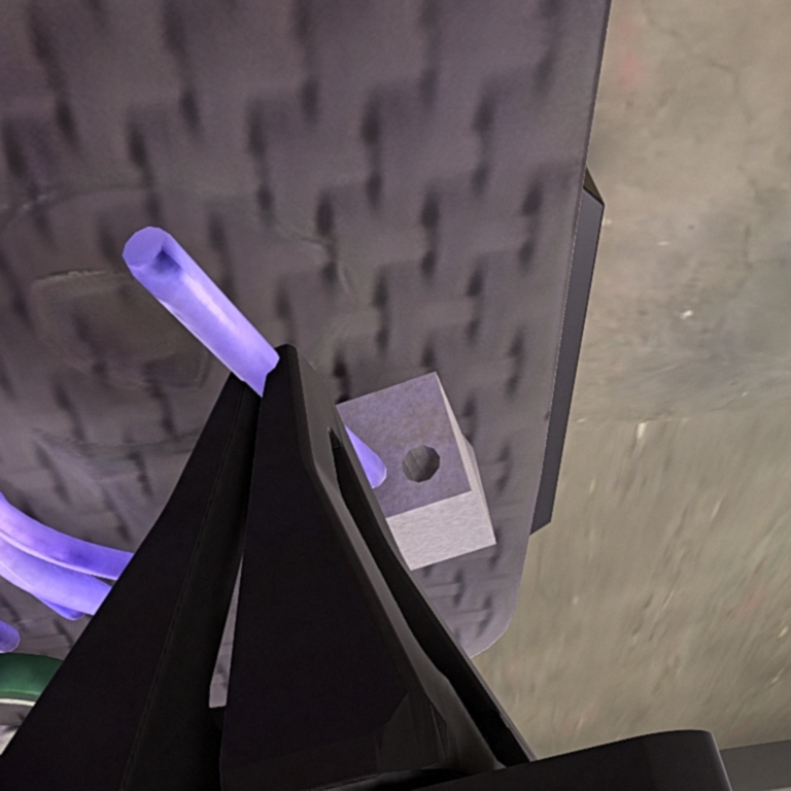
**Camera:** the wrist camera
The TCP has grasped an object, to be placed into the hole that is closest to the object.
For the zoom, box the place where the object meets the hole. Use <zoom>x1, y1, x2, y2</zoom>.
<zoom>240, 370, 460, 590</zoom>
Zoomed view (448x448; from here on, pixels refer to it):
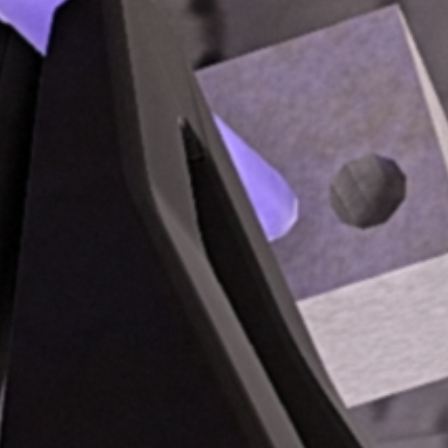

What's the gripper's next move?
Tilt the object's tail end 6° right, pivoting on its leading end. Shift the object 9 mm right and 4 mm up in the image. Then push it straight in.
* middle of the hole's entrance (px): (367, 191)
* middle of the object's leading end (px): (272, 215)
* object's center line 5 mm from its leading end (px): (253, 197)
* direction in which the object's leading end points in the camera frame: [0.33, 0.42, 0.84]
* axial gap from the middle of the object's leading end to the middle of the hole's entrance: 5 mm
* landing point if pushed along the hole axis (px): (284, 232)
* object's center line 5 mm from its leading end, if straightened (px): (259, 197)
